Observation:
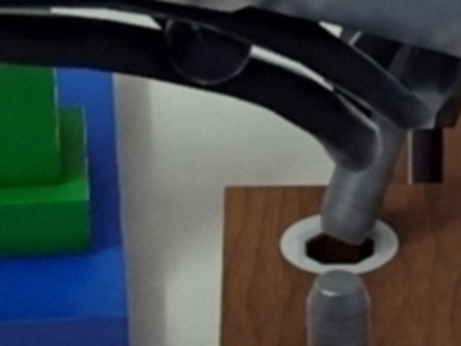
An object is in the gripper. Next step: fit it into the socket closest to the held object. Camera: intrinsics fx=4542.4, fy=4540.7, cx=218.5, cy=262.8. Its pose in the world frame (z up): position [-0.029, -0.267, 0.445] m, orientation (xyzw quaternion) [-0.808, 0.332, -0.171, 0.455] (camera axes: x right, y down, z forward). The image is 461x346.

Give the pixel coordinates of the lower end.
[340, 237]
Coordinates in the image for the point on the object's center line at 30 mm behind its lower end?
[400, 72]
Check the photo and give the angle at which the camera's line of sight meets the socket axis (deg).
58°
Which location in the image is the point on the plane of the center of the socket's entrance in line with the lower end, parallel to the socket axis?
[340, 249]
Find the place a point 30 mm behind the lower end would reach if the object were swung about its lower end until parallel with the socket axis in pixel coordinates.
[338, 84]
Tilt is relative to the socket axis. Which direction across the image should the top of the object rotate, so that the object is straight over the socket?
Left
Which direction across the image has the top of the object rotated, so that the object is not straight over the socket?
Right
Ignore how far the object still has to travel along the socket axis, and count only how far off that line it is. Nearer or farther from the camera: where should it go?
farther
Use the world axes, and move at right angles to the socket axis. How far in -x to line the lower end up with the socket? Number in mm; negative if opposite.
-1.2
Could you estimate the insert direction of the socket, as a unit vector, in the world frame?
[0.00, 0.00, -1.00]
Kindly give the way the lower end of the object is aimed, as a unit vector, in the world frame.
[-0.51, -0.01, -0.86]
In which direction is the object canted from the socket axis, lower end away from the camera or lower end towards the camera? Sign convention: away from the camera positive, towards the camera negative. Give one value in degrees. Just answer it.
-23
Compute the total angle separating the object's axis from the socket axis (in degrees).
31°
